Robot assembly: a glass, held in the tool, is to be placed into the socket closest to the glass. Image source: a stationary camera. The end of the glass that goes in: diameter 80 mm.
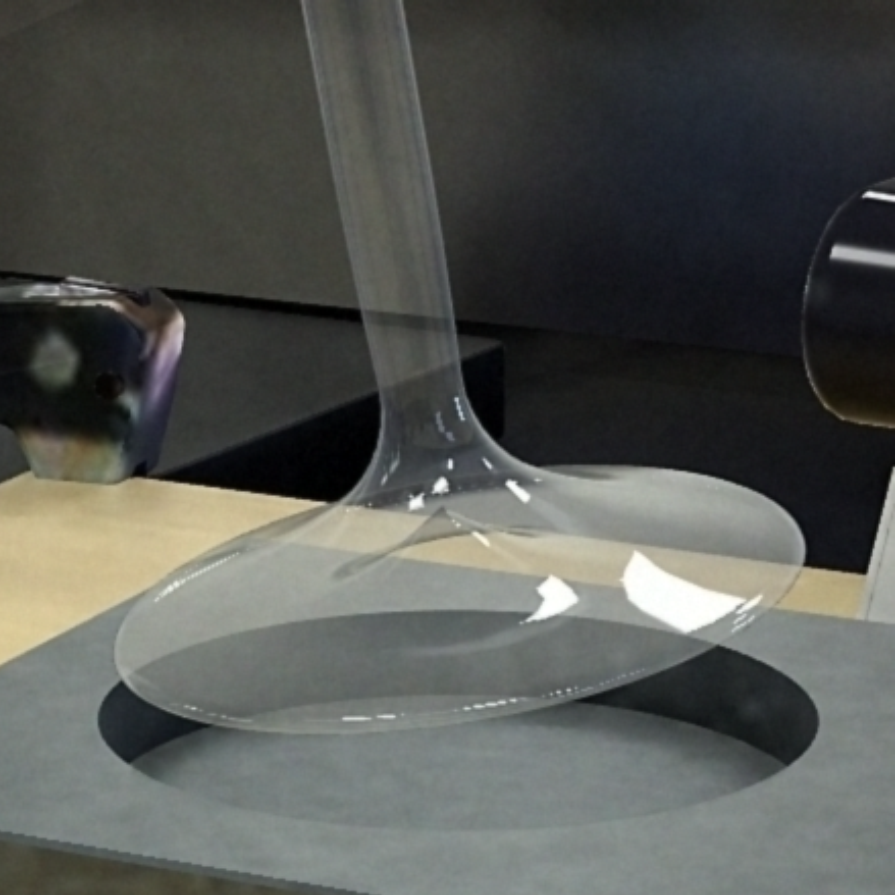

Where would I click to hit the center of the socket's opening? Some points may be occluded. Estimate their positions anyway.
[457, 712]
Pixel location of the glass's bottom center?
[458, 602]
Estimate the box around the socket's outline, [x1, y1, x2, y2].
[97, 610, 817, 830]
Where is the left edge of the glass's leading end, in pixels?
[115, 654]
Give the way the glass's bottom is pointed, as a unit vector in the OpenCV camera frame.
[0.17, 0.93, 0.34]
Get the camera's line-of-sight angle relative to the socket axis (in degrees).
72°
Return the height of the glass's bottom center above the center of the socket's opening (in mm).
13.1 mm
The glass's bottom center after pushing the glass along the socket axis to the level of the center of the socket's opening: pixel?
[457, 711]
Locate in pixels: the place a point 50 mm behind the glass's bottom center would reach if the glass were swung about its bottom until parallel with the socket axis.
[459, 171]
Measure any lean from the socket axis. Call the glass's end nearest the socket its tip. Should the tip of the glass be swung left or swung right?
It should be swung left.
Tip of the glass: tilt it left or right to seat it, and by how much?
Left by 9°
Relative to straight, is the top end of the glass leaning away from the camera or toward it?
It leans 3 degrees toward the camera.
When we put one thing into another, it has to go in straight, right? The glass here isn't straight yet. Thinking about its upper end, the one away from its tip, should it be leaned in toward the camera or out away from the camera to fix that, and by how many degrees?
Out away from the camera, 3 degrees.
